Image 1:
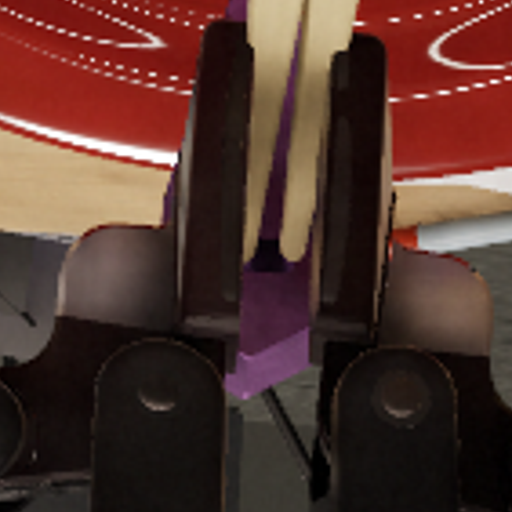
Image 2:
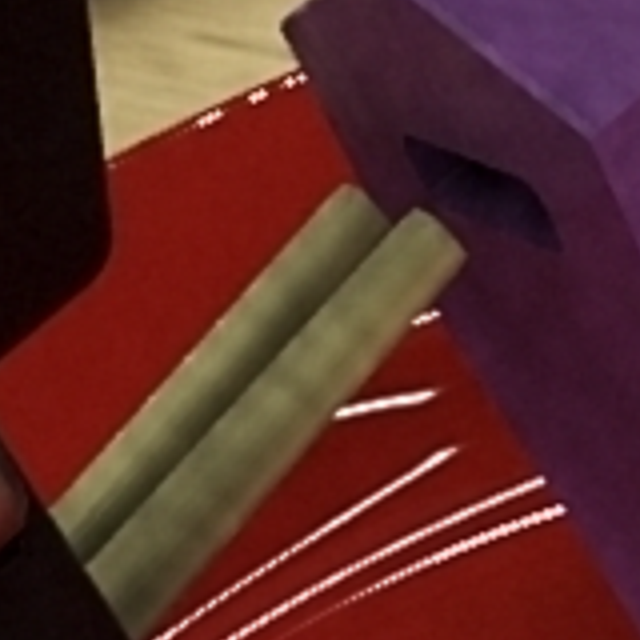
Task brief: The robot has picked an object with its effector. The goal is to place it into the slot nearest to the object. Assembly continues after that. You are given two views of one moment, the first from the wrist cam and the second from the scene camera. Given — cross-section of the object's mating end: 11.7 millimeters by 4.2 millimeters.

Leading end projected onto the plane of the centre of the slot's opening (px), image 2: (455, 177)
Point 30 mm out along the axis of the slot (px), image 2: (96, 529)
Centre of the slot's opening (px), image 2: (481, 193)
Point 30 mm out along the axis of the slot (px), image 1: (260, 184)
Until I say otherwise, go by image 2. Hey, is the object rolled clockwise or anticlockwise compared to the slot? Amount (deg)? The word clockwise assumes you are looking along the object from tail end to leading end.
Anticlockwise, 6°
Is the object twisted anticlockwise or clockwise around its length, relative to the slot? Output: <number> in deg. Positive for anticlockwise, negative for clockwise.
6
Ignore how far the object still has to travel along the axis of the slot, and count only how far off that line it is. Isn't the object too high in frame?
Yes
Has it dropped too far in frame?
No
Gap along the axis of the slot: 4.2 mm
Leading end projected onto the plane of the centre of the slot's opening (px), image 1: (266, 258)
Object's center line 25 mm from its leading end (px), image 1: (279, 163)
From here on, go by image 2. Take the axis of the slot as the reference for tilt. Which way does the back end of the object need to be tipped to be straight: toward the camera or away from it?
The back end needs to be tipped toward the camera.
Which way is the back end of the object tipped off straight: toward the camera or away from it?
The back end is tipped away from the camera.
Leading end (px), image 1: (267, 250)
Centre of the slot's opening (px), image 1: (252, 254)
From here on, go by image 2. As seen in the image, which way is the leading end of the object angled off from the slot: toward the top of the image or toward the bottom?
top
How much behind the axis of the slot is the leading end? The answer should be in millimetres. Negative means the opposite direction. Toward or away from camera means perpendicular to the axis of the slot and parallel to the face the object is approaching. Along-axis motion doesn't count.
1.4
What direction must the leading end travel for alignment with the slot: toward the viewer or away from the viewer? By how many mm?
Toward, 1.4 mm
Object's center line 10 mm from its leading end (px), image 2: (292, 348)
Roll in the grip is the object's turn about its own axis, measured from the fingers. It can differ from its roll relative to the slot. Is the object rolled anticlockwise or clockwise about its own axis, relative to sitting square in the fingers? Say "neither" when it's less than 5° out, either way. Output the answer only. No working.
Anticlockwise
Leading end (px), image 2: (404, 220)
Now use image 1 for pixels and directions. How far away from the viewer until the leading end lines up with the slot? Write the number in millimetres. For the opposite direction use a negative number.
0.4
